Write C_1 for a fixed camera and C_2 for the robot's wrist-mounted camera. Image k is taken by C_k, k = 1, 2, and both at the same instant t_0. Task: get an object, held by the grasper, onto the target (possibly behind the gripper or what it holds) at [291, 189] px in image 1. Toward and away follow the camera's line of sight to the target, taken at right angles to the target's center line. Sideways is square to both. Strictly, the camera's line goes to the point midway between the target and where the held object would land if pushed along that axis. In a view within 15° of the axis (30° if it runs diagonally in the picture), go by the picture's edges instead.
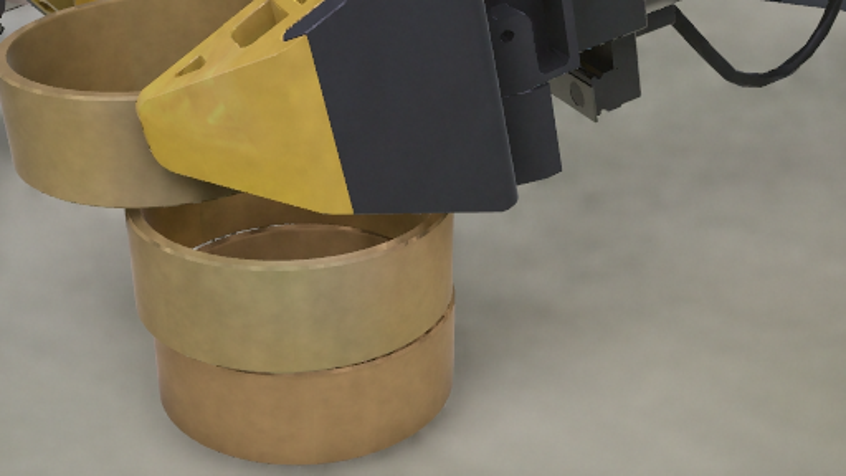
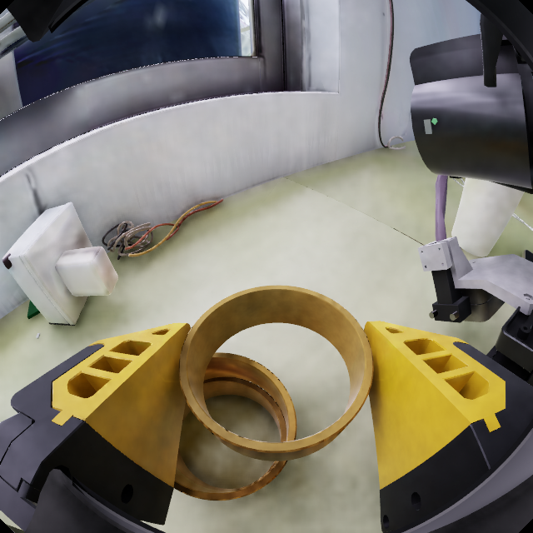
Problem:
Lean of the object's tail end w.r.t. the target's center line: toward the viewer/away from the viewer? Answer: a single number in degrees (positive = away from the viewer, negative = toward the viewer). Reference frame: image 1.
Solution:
-1
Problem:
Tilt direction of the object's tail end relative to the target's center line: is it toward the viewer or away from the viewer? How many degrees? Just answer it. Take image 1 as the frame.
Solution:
Toward, 1°
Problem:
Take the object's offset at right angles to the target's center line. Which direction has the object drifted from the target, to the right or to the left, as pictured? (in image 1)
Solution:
It has drifted to the left.
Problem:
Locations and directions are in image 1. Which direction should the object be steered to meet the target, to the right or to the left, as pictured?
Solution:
It should be steered to the right.
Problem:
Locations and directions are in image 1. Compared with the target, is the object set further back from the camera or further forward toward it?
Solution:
Further back
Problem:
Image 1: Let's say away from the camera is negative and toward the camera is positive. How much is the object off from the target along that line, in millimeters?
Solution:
-21 mm
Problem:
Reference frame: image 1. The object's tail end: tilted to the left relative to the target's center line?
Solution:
Yes
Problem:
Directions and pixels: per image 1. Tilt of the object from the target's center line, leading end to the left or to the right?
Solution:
Right
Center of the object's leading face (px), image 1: (174, 138)
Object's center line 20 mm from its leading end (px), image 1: (162, 52)
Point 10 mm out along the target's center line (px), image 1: (289, 145)
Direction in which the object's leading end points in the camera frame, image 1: [0.03, 0.88, 0.48]
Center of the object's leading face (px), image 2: (276, 380)
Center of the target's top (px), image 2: (212, 421)
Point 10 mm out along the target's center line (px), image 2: (206, 415)
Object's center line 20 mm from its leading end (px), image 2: (275, 357)
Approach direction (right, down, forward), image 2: [0.04, 0.74, 0.67]
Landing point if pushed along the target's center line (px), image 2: (276, 384)
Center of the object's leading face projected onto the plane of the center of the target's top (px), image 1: (176, 157)
